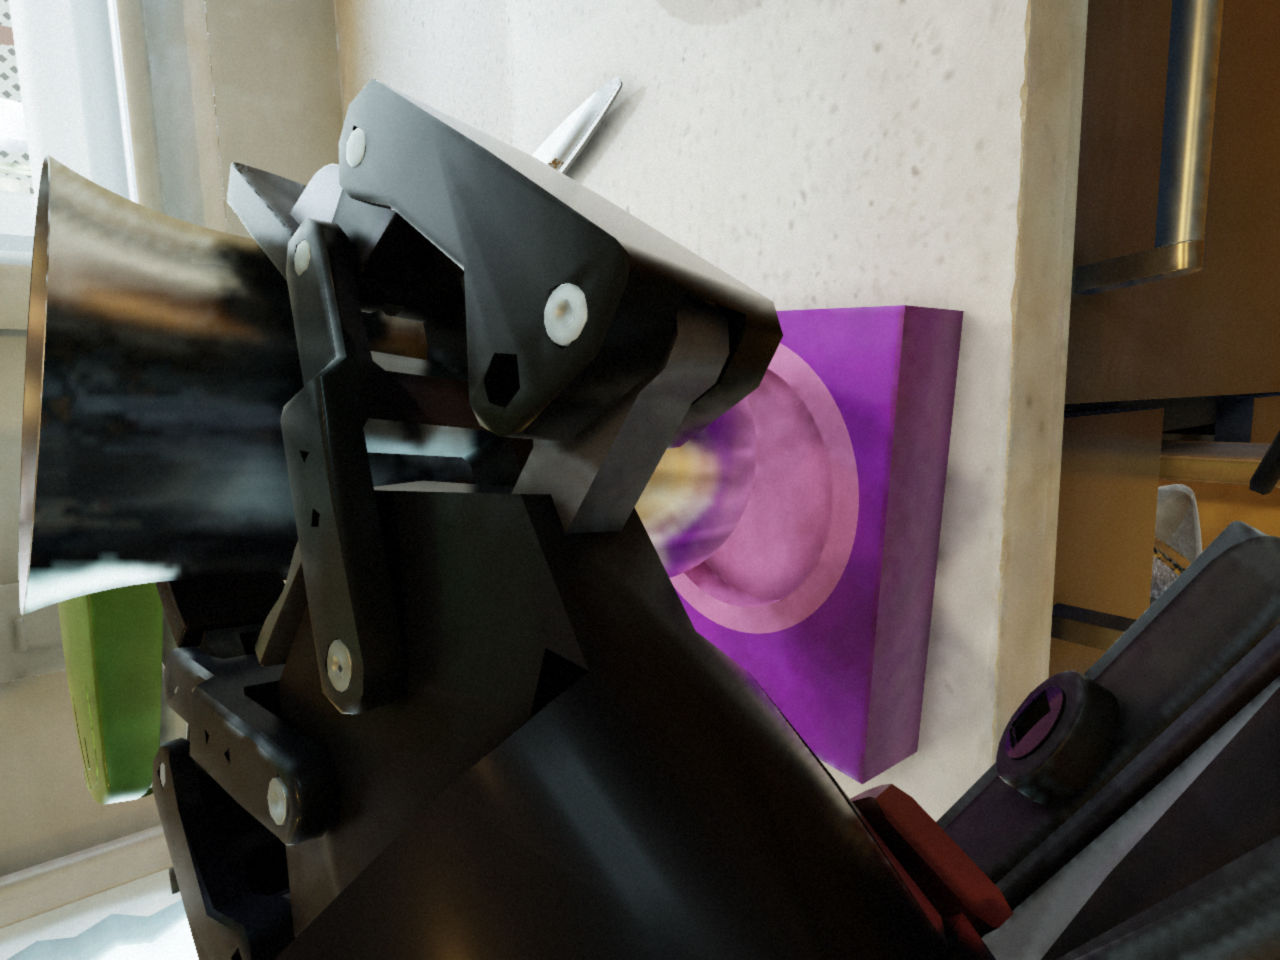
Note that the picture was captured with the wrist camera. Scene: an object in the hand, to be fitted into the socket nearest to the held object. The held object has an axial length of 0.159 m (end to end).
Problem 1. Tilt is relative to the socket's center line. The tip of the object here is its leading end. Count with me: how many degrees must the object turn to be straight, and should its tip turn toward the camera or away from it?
8 degrees, toward the camera.
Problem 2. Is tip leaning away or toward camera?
away
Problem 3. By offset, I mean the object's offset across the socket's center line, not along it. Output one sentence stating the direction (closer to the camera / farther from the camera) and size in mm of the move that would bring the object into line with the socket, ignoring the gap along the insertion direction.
Move it 5.3 mm closer to the camera.
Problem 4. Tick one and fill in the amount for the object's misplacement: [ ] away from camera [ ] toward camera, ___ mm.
Away from camera, 5.3 mm
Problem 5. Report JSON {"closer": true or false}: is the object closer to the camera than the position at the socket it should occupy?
{"closer": false}
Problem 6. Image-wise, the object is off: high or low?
High
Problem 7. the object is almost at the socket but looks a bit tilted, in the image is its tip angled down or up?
its tip is angled down.
